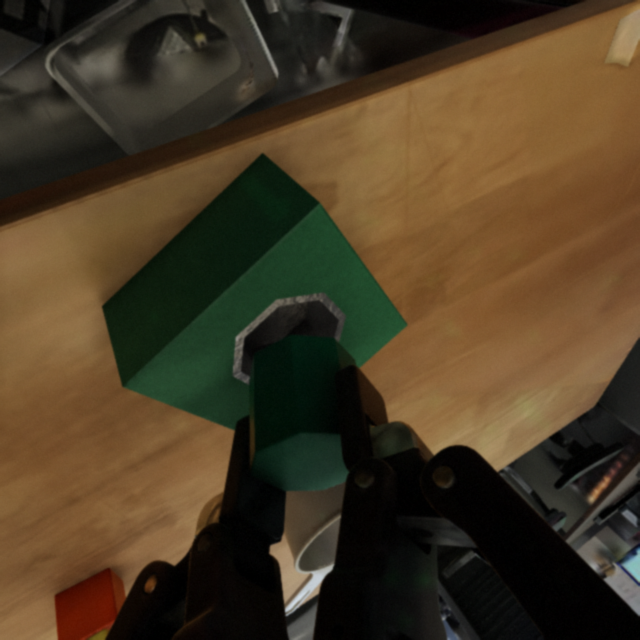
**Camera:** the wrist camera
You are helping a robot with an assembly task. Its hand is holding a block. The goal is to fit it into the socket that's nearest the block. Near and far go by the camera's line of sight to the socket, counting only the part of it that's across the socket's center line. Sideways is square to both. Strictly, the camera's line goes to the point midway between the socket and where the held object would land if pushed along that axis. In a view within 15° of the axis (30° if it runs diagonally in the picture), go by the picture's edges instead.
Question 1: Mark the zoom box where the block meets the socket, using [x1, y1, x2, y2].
[140, 230, 430, 520]
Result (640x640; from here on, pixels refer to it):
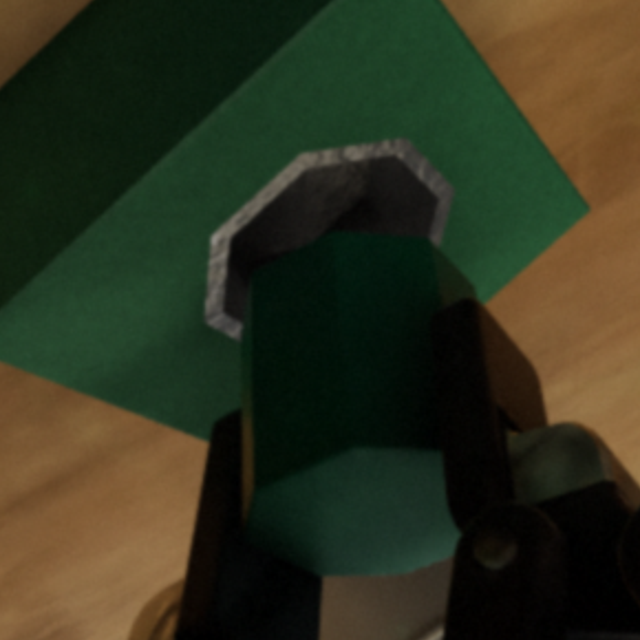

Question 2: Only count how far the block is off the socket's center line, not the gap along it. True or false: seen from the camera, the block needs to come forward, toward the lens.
True

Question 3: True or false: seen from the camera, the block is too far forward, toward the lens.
False

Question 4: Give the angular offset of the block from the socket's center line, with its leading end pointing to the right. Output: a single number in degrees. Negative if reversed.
21

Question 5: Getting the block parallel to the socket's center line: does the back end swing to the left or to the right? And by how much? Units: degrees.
21° right
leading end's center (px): (356, 307)
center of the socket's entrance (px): (333, 253)
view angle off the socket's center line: 50°
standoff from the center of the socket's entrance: 9.0 mm
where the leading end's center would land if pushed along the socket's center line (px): (333, 273)
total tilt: 22°
